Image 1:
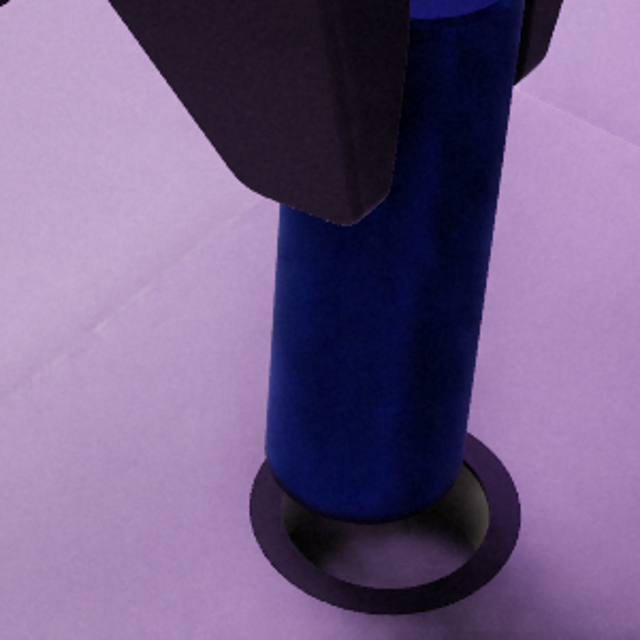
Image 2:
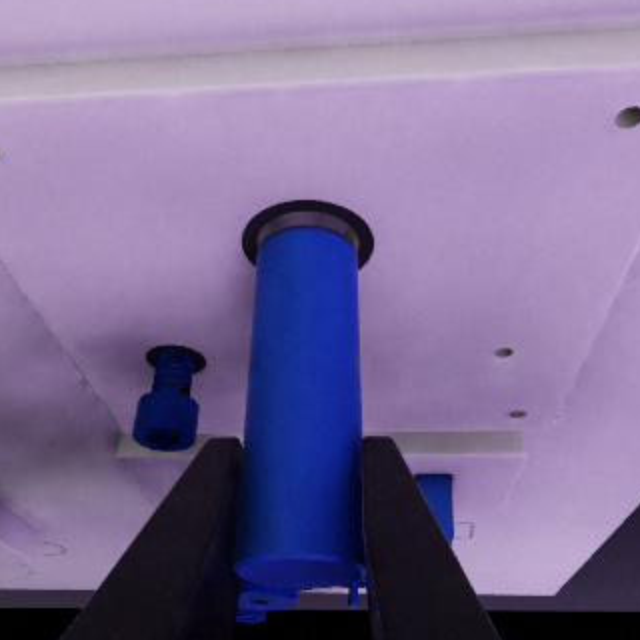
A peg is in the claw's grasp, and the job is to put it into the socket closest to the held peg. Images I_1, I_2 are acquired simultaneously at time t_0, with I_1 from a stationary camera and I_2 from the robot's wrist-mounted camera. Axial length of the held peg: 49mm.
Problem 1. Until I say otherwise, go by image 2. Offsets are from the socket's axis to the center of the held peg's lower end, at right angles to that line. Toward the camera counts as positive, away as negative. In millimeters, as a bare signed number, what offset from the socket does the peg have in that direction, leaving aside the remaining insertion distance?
2.8
